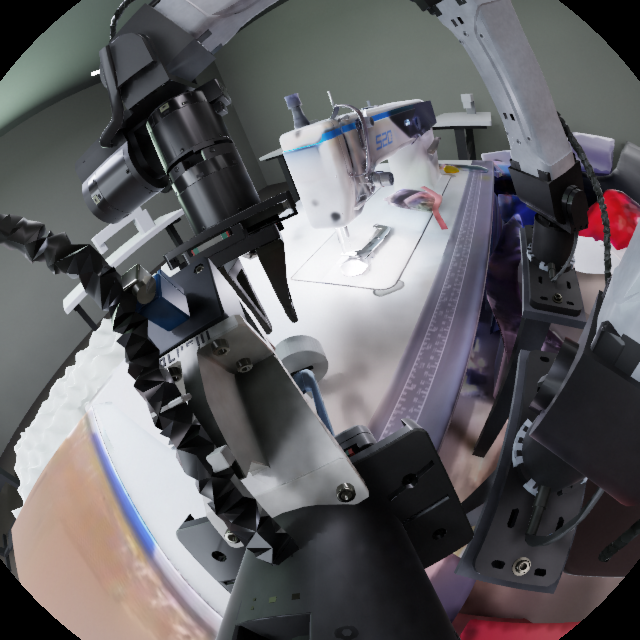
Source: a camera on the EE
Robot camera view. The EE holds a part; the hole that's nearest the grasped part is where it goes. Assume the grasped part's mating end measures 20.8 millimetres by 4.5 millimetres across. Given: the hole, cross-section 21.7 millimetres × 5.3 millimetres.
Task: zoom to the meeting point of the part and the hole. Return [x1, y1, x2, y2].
[250, 320, 350, 420]
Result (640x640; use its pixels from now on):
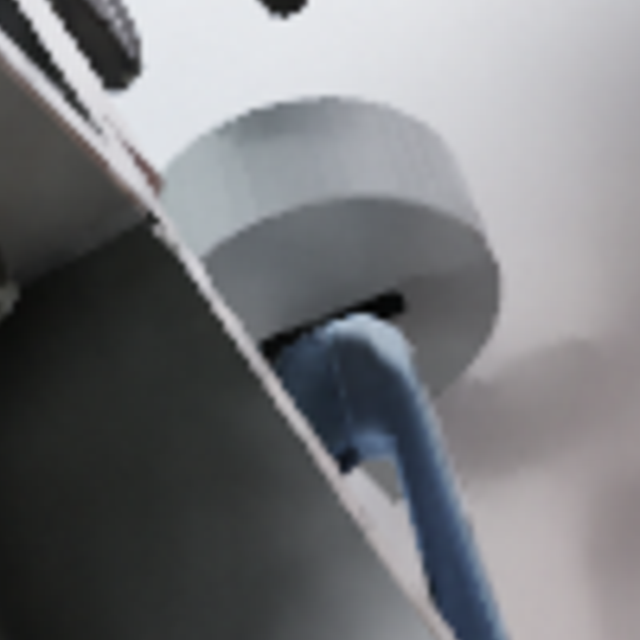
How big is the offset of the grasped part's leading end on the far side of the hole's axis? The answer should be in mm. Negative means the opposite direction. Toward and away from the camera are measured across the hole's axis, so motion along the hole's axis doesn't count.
-3.1
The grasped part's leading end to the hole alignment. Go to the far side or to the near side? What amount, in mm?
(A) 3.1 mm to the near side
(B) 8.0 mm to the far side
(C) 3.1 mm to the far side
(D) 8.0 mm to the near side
C
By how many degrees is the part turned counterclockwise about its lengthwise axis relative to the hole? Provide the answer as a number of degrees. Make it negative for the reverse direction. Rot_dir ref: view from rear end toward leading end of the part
+5
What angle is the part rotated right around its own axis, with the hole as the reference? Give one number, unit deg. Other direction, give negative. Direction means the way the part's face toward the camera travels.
-5
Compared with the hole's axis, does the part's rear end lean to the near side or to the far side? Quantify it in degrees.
0 deg
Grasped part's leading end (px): [327, 334]
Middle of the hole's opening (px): [330, 327]
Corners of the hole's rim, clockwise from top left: [250, 344], [397, 288], [409, 311], [264, 366]
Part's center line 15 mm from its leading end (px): [350, 418]
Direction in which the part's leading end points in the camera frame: [-0.24, -0.59, 0.77]
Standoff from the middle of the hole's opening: 3.9 mm
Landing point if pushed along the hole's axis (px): [322, 314]
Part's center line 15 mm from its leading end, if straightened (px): [350, 418]
